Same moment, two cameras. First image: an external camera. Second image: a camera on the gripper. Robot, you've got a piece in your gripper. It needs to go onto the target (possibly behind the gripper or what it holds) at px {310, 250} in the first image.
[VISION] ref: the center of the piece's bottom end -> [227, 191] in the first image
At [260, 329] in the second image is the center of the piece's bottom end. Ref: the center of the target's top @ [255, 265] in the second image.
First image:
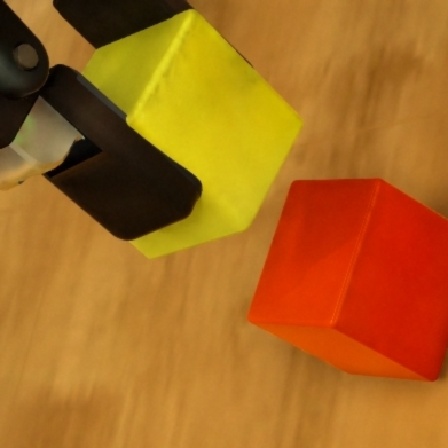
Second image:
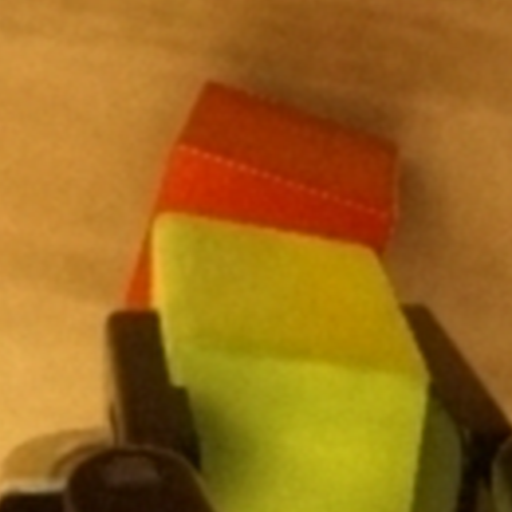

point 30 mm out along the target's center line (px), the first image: [204, 190]
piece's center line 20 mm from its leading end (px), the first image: [160, 127]
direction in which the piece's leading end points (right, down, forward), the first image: [0.60, 0.59, 0.54]
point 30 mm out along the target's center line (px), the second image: [228, 359]
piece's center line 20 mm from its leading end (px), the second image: [283, 411]
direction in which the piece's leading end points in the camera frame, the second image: [0.02, -0.47, 0.88]
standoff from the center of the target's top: 0.023 m
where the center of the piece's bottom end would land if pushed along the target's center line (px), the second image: [278, 259]
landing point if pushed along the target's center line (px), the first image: [308, 237]
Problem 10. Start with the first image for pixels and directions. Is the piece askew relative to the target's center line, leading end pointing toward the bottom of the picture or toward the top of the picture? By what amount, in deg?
13° down
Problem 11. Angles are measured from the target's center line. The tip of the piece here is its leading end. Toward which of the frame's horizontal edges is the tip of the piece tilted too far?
Toward the bottom edge
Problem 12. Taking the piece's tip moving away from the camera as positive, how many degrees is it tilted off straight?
-6°
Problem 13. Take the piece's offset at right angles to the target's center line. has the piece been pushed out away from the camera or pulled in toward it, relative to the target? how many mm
pushed out away from the camera, 3 mm
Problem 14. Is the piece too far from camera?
Yes
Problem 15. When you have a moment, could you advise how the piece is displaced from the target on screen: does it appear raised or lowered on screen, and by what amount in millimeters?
Raised, 2 mm
